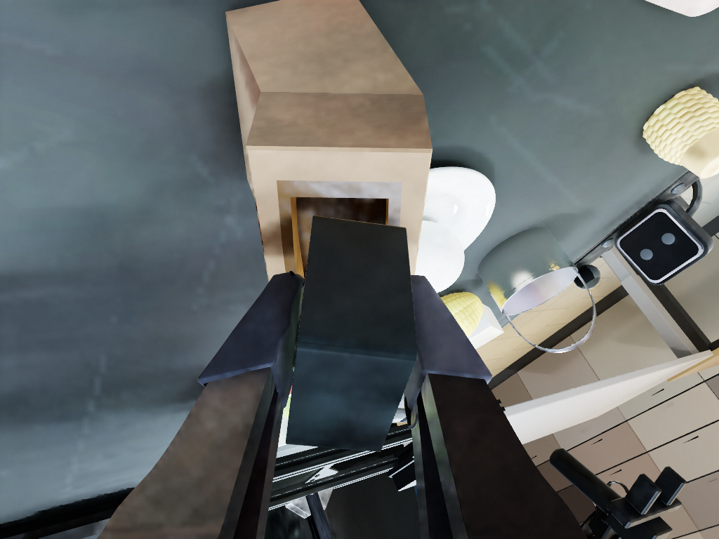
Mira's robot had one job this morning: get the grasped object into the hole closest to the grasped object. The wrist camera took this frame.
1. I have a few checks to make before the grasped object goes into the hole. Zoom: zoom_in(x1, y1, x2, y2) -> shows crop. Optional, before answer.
zoom_in(170, 90, 560, 480)
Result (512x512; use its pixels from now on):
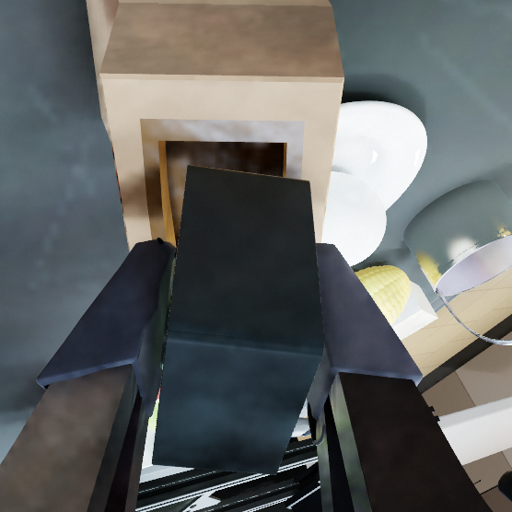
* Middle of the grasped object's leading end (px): [233, 244]
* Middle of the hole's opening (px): [223, 219]
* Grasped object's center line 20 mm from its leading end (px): [231, 327]
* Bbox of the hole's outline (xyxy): [155, 140, 289, 283]
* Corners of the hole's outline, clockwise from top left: [155, 140], [289, 142], [278, 283], [170, 282]
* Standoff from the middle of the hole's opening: 4.9 mm
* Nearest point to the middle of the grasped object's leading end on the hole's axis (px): [223, 238]
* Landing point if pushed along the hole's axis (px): [234, 225]

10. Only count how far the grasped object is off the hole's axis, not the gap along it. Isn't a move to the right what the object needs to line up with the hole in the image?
No

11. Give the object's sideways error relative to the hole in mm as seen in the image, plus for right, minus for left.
+2.1 mm

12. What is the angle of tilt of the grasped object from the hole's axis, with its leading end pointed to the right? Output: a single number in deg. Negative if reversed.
0

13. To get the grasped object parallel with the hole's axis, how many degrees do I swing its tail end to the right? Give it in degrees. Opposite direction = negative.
0

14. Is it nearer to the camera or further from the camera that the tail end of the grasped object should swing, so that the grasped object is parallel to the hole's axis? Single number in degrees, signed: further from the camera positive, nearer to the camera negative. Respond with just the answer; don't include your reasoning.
3

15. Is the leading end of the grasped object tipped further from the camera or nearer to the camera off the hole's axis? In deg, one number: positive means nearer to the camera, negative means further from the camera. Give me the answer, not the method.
-3

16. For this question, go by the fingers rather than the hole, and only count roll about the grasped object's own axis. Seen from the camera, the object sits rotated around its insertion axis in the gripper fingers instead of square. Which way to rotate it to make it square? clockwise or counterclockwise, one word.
counterclockwise

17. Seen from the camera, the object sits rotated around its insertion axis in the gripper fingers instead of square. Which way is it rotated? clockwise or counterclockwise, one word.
clockwise

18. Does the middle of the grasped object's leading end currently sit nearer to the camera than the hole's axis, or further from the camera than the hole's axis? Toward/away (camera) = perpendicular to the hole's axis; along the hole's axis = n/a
Further

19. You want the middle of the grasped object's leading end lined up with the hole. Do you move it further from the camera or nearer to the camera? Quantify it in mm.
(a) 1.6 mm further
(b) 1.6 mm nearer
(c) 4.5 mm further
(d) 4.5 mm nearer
b

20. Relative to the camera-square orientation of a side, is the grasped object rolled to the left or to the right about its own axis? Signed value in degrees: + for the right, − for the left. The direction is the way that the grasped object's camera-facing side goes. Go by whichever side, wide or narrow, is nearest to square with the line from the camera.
7

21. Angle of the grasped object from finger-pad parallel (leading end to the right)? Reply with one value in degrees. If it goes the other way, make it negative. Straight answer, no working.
1

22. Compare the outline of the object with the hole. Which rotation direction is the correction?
Counterclockwise
